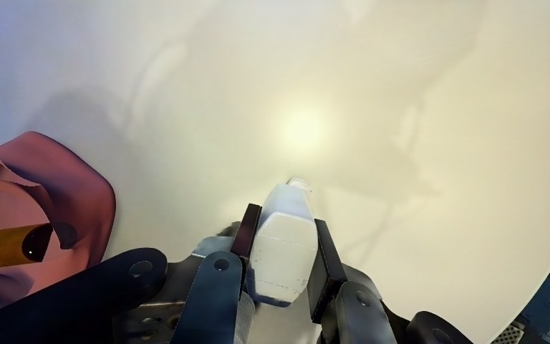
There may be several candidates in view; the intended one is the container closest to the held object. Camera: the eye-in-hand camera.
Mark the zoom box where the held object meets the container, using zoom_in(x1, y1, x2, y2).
zoom_in(220, 150, 360, 290)
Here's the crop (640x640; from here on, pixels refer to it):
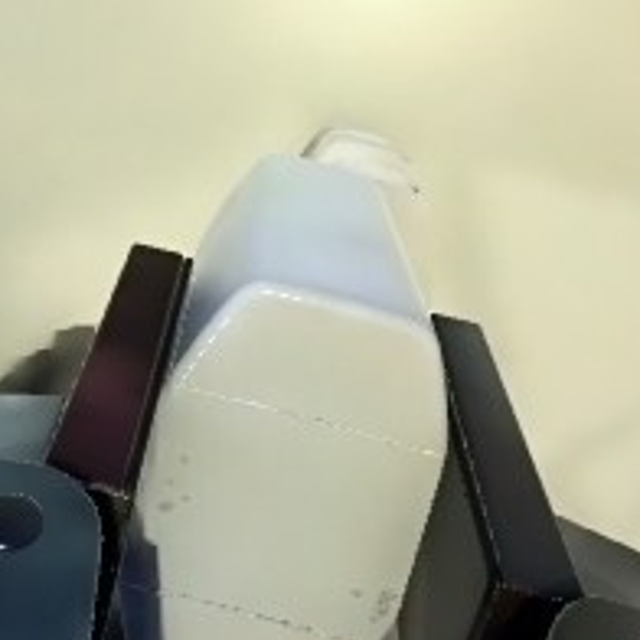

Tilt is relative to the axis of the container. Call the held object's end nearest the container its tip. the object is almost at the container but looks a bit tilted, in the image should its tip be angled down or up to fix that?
its tip should be angled down.

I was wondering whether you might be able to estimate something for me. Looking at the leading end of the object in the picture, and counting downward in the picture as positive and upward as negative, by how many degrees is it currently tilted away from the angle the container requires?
-10°

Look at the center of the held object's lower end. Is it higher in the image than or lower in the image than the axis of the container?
Higher

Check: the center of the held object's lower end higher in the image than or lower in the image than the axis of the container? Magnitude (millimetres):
Higher, 3.1 mm
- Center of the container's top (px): (353, 297)
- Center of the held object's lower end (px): (282, 304)
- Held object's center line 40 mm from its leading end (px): (277, 488)
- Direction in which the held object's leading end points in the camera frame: [0.05, -0.21, 0.98]
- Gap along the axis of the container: 15.9 mm
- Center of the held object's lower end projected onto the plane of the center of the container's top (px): (285, 277)
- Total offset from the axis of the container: 11.7 mm
